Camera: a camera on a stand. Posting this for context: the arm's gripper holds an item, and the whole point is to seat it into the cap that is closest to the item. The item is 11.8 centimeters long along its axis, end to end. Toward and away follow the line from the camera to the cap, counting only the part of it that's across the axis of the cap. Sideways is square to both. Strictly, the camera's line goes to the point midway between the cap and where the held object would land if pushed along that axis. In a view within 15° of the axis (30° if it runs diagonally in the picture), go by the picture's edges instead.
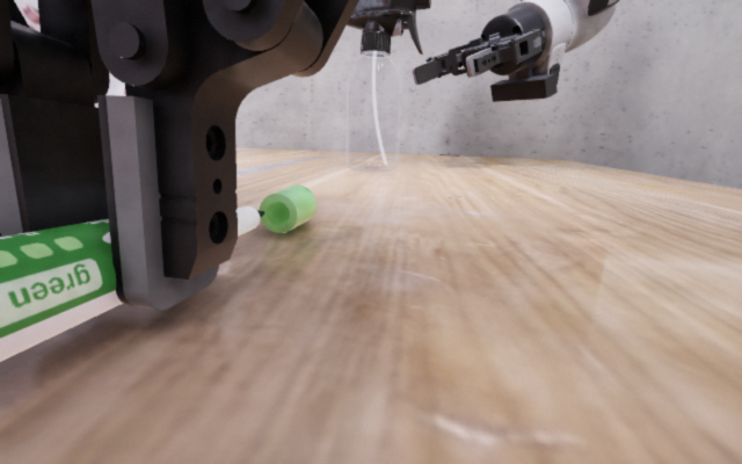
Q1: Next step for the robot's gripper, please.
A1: Tilt the item's back end 2.8 degrees toward the bottom of the picture, pivoting on its leading end. Move the item 2.5 mm toward the bottom of the picture and 1.2 mm nearer to the camera. Then slide it straight in.
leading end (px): (261, 213)
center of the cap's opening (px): (277, 213)
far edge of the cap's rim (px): (267, 218)
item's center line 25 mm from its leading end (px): (221, 226)
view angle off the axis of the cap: 25.9 degrees
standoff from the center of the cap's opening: 9.6 mm
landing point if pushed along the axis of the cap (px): (272, 208)
